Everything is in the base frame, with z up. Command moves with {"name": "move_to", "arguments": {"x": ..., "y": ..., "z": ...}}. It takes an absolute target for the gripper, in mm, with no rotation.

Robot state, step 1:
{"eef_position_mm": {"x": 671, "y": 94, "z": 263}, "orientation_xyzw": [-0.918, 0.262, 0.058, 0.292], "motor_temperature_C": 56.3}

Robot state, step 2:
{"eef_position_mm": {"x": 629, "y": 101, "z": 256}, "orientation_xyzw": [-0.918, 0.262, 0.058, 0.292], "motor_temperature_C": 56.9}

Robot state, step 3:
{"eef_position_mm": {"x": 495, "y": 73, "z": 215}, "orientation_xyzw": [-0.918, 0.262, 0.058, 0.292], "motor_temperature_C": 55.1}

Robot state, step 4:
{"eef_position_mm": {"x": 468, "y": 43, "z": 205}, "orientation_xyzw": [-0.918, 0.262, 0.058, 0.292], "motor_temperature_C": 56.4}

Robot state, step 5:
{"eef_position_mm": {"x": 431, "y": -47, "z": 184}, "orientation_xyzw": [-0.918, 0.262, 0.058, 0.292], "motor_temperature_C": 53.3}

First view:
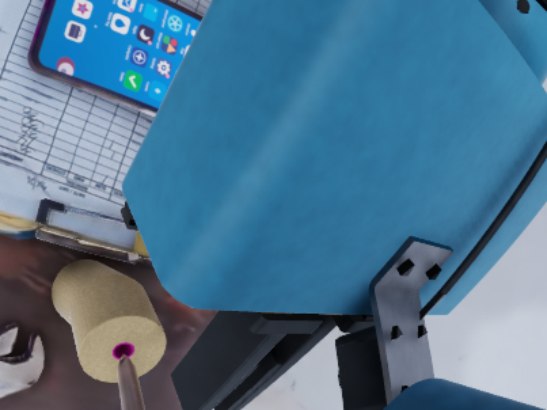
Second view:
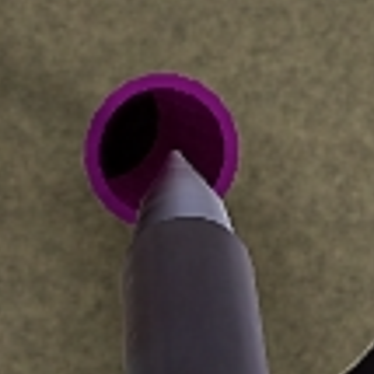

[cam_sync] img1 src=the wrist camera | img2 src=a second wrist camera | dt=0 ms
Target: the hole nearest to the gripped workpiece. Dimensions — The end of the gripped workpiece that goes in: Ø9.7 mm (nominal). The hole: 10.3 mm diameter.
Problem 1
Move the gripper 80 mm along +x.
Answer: {"name": "move_to", "arguments": {"x": 511, "y": -47, "z": 184}}

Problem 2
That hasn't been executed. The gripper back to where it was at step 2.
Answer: {"name": "move_to", "arguments": {"x": 629, "y": 101, "z": 256}}
